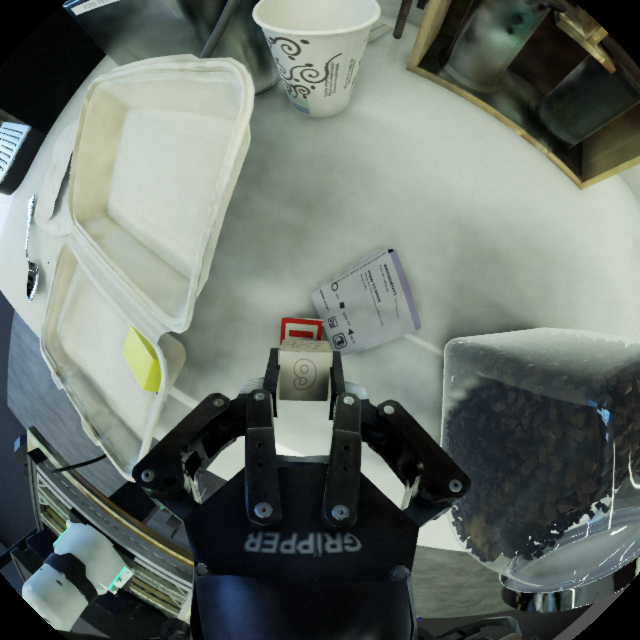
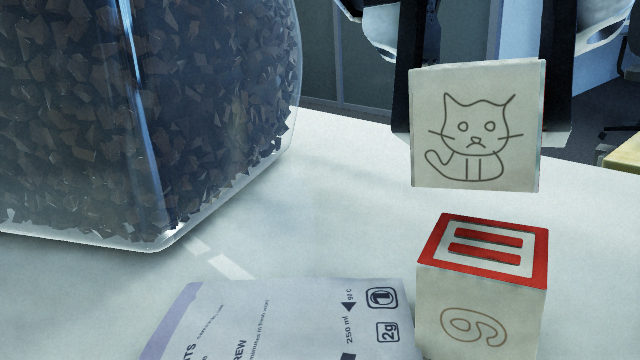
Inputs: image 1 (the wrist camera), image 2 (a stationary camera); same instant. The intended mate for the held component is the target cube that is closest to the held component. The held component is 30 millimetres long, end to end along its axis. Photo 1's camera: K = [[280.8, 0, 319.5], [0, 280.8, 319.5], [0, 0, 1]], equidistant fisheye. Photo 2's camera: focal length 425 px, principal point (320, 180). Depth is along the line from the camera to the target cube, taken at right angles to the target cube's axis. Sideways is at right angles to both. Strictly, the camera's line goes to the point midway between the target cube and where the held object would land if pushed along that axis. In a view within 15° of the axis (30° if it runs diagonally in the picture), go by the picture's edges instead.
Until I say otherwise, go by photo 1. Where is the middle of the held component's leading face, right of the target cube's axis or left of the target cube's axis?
right

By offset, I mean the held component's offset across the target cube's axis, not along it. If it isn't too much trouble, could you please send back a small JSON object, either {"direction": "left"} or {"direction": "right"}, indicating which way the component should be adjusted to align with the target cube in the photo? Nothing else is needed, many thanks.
{"direction": "left"}

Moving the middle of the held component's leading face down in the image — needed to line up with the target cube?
no

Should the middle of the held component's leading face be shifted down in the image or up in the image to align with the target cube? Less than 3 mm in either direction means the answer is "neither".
up

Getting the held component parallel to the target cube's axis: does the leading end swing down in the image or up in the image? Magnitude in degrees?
down, 5 degrees

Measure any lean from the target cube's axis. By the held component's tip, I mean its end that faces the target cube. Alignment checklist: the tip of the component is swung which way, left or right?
left

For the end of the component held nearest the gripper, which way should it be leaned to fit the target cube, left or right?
left
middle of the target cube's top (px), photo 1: (300, 340)
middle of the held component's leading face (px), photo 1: (305, 362)
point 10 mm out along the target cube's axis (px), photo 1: (299, 341)
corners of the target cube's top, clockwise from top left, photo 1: (281, 317), (323, 320), (319, 362), (278, 359)
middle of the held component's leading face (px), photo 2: (477, 174)
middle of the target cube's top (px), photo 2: (485, 243)
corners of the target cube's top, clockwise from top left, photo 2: (441, 211), (549, 227), (548, 289), (414, 261)
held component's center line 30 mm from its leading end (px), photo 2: (478, 62)
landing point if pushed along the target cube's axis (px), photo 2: (473, 219)
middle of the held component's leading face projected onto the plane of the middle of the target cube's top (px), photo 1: (306, 358)

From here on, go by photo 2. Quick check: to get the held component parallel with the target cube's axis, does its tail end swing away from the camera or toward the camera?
toward

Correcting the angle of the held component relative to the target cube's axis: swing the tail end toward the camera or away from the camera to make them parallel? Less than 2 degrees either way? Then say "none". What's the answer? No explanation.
toward

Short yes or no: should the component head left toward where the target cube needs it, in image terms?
No
